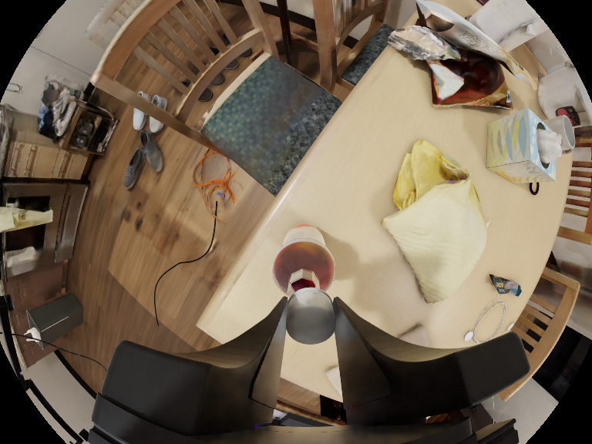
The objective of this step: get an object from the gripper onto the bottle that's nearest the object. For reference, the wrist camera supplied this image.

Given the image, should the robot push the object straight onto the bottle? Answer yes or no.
No. Tilt the object's tail end 4.1° toward the camera, pivoting on its leading end. Move the object 0.005 m left and 0.003 m toward the camera. Then slide it straight on.
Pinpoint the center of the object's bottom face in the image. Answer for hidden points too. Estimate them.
(310, 307)
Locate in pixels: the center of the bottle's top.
(303, 291)
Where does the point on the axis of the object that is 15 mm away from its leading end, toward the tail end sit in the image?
(310, 319)
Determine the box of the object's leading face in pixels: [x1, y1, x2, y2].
[287, 287, 333, 325]
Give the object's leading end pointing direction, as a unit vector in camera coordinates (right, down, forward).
[0.04, -0.17, 0.99]
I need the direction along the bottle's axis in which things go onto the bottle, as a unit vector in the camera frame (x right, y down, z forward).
[0.05, -0.09, 0.99]
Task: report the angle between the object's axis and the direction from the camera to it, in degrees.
31.8°
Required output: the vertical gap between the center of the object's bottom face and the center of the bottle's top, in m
0.022 m
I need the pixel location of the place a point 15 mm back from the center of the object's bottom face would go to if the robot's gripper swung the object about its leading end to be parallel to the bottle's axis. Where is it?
(310, 318)
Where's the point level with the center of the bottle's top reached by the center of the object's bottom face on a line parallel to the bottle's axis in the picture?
(309, 294)
